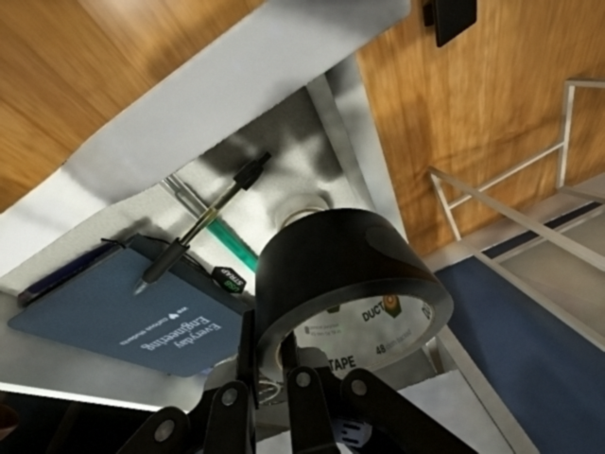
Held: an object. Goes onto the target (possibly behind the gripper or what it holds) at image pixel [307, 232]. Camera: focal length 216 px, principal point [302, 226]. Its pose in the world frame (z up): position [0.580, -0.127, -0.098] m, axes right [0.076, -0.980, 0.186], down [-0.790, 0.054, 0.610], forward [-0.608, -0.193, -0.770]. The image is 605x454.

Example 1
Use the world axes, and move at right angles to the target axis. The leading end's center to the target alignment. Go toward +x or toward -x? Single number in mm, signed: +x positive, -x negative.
-0.7
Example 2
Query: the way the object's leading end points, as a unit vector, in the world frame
[0.01, -0.01, -1.00]
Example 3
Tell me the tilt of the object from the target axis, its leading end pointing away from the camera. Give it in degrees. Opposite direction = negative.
0
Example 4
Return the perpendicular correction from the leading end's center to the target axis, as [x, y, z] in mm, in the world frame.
[-0.7, 7.2, 0.0]
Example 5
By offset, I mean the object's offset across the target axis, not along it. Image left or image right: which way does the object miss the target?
Image right
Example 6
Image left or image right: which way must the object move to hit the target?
Image left
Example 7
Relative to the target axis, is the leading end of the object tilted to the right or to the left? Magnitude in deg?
1° right
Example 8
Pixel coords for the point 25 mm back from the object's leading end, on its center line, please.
[341, 300]
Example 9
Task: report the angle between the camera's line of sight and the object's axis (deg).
52
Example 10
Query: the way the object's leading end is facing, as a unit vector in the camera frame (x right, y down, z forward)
[-0.17, -0.62, 0.77]
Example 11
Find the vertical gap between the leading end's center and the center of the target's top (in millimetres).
39.1
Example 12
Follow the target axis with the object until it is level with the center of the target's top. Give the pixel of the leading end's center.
[315, 231]
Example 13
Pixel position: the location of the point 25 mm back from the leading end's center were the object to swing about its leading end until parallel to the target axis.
[341, 300]
